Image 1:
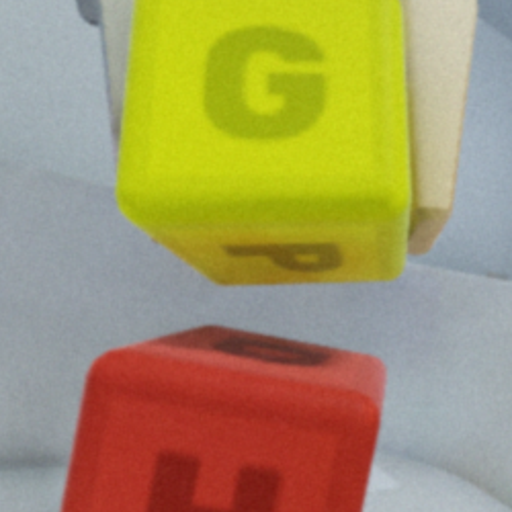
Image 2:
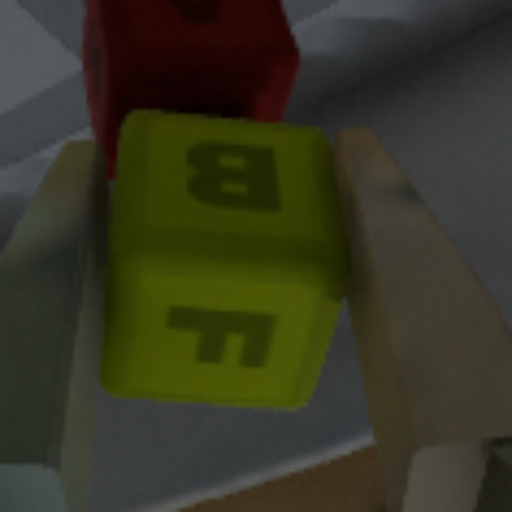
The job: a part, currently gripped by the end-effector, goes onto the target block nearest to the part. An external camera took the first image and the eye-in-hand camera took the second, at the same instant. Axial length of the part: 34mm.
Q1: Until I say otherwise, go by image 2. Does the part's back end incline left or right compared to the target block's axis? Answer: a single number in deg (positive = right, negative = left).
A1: -8
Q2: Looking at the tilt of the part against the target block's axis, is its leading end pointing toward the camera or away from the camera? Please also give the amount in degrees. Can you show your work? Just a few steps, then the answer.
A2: If it were straight, the part would be seen about 58° from end-on
It's seen about 39° from end-on
Its back end leans 58 - 39 = 19° toward the camera, so its leading end points away from the camera
Final answer: 19° away
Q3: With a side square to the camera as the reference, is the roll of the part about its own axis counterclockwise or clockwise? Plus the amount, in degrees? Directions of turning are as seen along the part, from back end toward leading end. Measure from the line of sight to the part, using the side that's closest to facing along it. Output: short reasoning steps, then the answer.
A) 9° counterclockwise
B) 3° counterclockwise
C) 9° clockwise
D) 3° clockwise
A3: Across its leading end, its midline runs from (119, 182) to (308, 200)
Square to the camera, that would run from (119, 194) to (309, 188)
So it's rolled about 9° clockwise
Final answer: C
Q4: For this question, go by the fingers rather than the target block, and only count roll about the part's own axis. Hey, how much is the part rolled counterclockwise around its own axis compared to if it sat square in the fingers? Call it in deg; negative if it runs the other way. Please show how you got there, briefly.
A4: Across its leading end, its midline runs from (119, 182) to (308, 200)
Square in the fingers, that would run from (120, 195) to (309, 188)
So it's rolled about 10° clockwise
Final answer: -10
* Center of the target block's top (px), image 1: (274, 352)
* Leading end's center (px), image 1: (291, 259)
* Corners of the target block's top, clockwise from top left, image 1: (92, 347), (205, 320), (385, 355), (376, 399)
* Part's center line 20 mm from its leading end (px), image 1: (292, 136)
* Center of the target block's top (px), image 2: (199, 129)
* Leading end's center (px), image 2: (214, 192)
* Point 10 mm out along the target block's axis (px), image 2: (211, 173)
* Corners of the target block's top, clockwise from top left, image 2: (119, 74), (302, 64), (265, 173), (105, 187)
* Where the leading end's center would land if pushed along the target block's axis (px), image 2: (198, 128)
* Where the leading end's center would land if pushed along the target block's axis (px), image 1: (272, 352)
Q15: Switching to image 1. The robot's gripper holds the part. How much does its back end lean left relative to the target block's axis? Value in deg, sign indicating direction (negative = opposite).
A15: +10
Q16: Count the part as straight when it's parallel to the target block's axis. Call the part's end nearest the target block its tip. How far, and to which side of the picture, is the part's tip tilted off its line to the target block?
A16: 10° to the right
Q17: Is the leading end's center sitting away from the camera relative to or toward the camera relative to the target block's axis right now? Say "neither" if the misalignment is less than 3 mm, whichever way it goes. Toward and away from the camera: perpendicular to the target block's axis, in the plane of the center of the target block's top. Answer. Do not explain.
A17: neither
